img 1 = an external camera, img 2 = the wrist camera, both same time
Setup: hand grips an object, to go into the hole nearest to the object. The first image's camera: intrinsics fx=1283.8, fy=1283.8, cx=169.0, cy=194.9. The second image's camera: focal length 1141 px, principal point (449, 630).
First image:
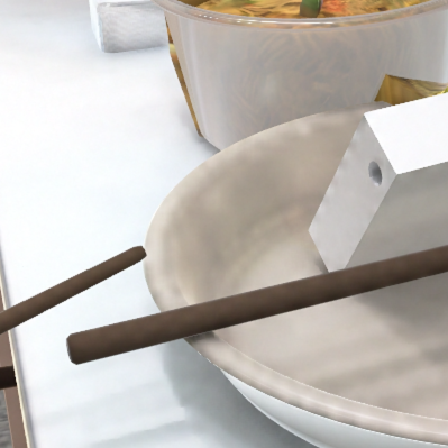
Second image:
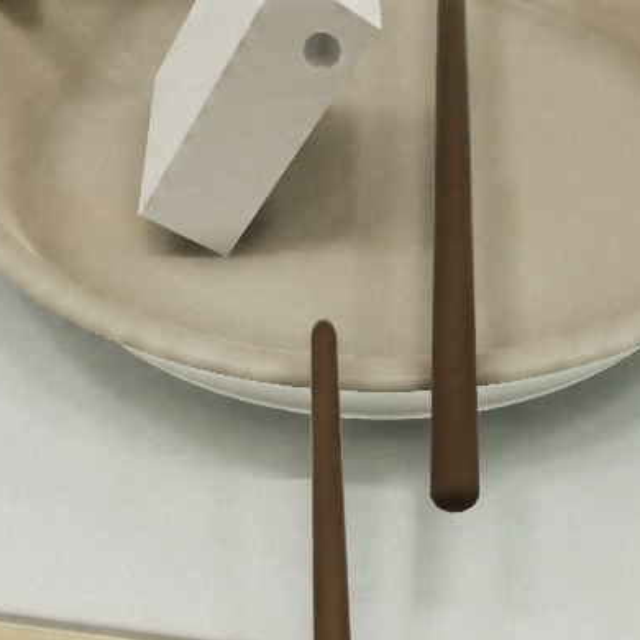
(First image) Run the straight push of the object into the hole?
Not yet. Tilt the object's rear end 12 degrees toward the top of the picture and 6 degrees nearer to the camera, pivoting on its leading end. Move the object 3.9 mm toward the top of the picture and 2.7 mm nearer to the camera. Then slide it straight in.
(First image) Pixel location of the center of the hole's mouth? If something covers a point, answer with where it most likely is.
(375, 173)
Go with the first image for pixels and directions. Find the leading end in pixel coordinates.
(143, 250)
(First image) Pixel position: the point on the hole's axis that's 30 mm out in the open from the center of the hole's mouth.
(275, 199)
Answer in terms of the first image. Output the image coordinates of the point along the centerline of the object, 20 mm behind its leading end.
(73, 286)
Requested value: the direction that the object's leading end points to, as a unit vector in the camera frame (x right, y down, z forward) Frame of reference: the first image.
[0.87, -0.44, 0.21]
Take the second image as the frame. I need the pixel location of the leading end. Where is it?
(323, 324)
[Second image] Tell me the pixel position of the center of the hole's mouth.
(322, 51)
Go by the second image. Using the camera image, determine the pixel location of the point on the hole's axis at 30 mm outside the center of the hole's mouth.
(322, 151)
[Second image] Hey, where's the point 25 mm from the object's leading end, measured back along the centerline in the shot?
(327, 468)
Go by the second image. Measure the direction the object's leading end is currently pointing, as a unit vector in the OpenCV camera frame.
[-0.06, -0.94, 0.33]
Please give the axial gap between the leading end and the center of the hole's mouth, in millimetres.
67.1
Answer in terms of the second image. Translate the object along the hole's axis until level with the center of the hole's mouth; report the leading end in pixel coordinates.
(321, 75)
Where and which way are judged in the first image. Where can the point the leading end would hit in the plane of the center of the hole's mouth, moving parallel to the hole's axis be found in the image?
(374, 189)
